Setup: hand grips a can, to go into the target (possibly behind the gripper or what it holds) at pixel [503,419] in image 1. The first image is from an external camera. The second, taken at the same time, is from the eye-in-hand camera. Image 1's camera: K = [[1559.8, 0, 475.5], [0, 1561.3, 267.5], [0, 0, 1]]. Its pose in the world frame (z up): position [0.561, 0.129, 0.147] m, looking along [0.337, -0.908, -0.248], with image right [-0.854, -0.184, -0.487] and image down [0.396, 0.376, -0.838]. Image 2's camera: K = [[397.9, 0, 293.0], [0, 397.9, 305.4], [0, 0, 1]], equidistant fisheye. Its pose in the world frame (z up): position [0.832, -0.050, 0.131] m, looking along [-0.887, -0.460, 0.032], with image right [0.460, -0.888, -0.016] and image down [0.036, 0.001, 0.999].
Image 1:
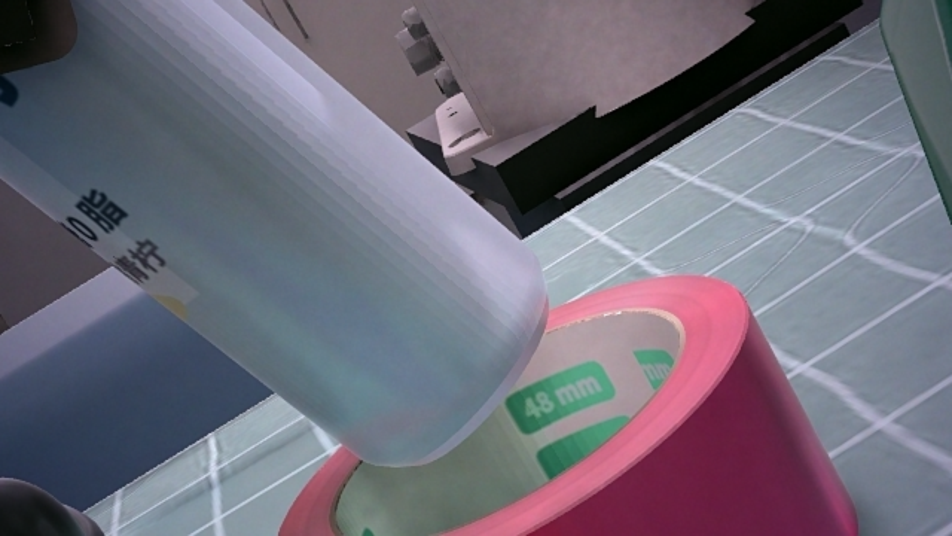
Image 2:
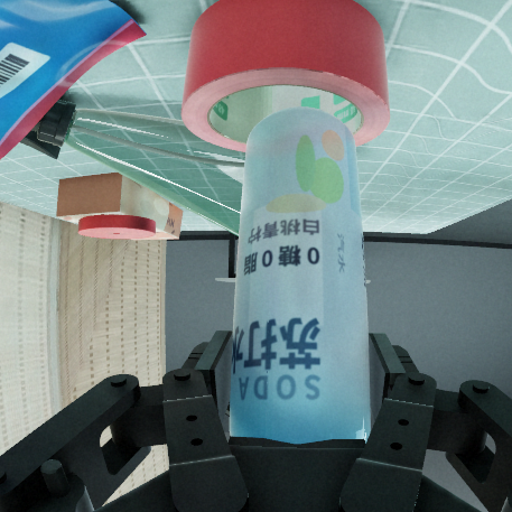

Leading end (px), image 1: (474, 377)
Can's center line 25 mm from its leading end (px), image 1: (377, 297)
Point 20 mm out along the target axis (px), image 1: (451, 332)
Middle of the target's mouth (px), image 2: (285, 122)
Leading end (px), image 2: (301, 136)
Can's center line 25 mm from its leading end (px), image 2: (301, 177)
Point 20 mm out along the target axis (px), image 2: (284, 159)
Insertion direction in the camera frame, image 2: [0.02, -1.00, -0.03]
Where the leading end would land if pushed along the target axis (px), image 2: (301, 122)
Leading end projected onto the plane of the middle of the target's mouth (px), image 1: (494, 410)
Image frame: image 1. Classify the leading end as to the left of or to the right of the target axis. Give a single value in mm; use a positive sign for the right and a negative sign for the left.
-0.6
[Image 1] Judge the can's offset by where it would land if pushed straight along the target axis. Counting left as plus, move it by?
-0.6 mm
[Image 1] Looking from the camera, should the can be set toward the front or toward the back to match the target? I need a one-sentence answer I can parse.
It should be set toward the front.
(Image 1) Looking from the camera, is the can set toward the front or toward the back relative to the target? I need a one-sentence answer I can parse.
It is set toward the back.
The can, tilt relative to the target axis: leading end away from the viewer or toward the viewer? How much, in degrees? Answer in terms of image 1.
1.4° away
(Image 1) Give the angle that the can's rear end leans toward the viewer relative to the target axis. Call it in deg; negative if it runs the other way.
1.4
